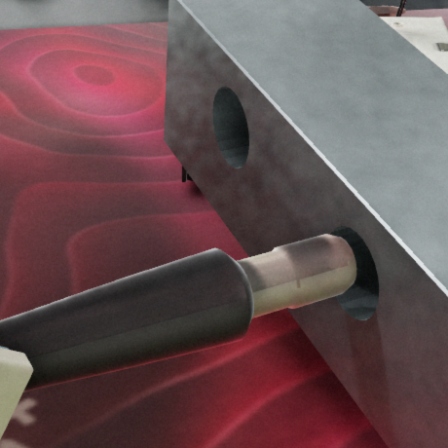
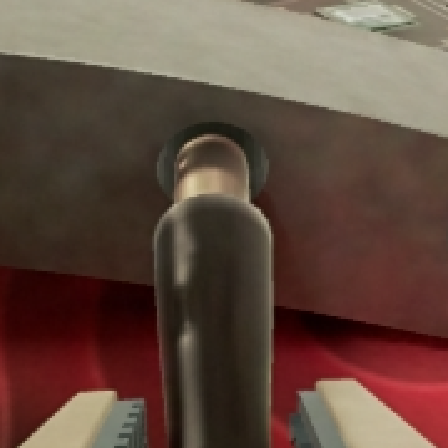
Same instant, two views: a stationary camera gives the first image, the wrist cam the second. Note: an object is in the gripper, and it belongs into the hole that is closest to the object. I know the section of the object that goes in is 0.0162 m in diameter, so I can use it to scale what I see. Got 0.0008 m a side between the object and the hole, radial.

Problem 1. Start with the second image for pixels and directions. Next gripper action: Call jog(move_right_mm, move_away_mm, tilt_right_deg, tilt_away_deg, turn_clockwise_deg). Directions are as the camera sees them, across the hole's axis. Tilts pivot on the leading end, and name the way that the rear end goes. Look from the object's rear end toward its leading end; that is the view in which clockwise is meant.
jog(0.2, 2.9, 0, 0, 0)
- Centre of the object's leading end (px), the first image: (342, 261)
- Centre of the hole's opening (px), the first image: (351, 273)
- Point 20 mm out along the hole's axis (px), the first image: (254, 300)
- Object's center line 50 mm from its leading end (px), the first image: (73, 336)
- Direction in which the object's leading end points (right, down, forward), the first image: [0.88, -0.25, 0.41]
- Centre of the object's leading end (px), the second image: (211, 159)
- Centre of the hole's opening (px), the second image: (212, 169)
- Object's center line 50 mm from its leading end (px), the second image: (212, 368)
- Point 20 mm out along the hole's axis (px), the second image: (212, 237)
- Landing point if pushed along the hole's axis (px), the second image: (211, 154)
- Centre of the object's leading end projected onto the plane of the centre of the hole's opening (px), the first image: (351, 259)
